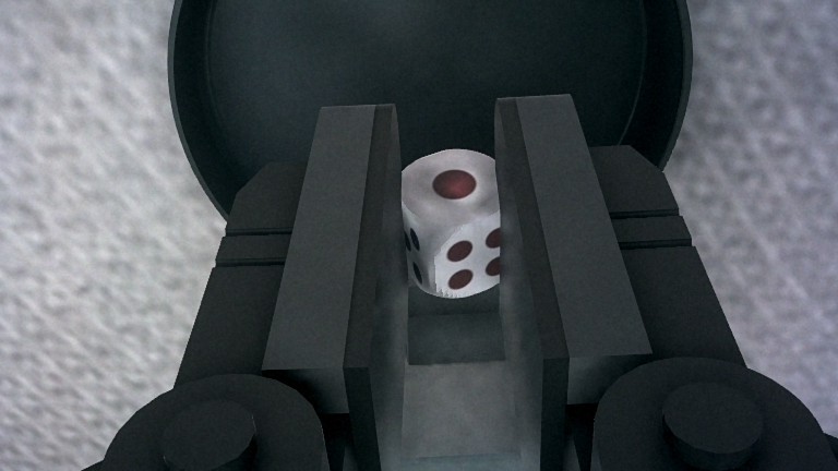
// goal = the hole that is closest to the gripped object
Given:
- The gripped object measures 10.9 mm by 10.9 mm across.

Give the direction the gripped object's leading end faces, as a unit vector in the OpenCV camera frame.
[0.05, 0.69, 0.72]

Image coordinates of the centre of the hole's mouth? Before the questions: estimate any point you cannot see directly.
(455, 322)

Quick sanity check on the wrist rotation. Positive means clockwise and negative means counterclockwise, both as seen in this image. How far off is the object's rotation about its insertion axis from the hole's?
-21°

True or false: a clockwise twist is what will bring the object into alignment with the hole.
True

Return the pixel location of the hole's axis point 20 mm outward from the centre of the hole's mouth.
(452, 212)

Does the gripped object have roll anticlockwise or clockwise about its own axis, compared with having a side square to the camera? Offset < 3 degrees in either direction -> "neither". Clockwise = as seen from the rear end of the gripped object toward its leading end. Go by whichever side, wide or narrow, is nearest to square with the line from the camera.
Anticlockwise

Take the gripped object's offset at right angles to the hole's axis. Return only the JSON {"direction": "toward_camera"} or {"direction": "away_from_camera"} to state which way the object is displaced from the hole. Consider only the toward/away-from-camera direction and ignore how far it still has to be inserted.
{"direction": "toward_camera"}

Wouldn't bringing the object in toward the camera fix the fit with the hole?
No

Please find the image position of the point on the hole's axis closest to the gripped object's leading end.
(452, 213)

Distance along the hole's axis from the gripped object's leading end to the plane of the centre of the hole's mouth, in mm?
19.7 mm

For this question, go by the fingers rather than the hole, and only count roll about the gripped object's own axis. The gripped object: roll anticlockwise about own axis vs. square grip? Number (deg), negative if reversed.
23

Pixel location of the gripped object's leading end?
(456, 259)
